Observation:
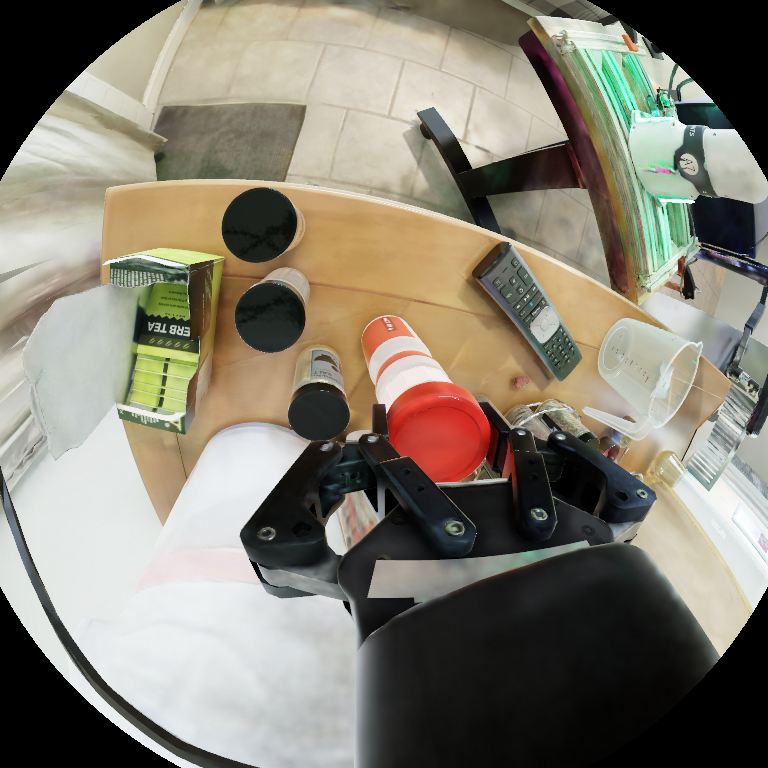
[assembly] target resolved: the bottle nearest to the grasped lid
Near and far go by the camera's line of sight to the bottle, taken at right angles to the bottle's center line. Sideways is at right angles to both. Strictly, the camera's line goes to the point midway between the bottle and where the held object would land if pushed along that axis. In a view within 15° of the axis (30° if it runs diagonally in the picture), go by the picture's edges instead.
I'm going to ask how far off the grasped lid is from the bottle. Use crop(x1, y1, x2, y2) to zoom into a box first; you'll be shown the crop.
crop(340, 350, 500, 510)
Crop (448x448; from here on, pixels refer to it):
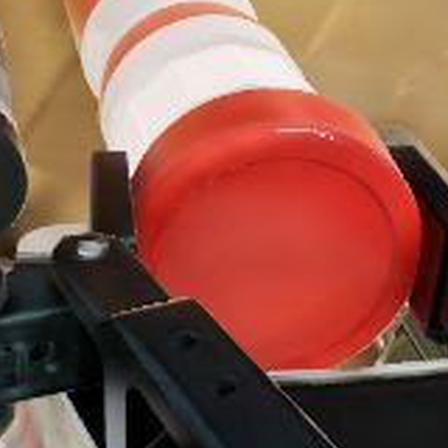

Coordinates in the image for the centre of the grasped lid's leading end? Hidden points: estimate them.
(263, 217)

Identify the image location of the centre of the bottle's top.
(239, 179)

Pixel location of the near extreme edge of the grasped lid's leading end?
(203, 100)

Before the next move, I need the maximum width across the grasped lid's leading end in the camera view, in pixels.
278 px

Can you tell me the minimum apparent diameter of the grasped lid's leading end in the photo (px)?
239 px

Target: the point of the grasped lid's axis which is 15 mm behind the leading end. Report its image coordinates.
(274, 257)

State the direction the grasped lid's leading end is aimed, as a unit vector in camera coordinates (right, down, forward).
[0.02, -0.34, 0.94]

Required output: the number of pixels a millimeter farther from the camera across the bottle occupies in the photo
3.6

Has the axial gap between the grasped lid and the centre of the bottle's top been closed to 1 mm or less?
no

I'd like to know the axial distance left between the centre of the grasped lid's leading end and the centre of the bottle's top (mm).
16.2 mm

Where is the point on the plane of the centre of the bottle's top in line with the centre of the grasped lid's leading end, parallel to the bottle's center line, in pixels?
(238, 172)

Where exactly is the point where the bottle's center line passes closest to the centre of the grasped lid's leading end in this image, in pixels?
(263, 225)

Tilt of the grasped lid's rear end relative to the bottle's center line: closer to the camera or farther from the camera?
closer

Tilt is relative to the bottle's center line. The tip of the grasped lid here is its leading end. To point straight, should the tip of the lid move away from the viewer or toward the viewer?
toward

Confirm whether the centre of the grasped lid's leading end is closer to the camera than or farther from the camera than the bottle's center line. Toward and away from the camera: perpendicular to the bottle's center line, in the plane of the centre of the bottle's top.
closer

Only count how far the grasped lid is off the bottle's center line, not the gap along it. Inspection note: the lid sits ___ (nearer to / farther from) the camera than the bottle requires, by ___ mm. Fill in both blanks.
Nearer to, 1.9 mm

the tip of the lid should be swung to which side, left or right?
left

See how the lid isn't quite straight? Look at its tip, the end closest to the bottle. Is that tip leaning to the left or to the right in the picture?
Right

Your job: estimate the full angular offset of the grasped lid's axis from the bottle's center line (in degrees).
15°
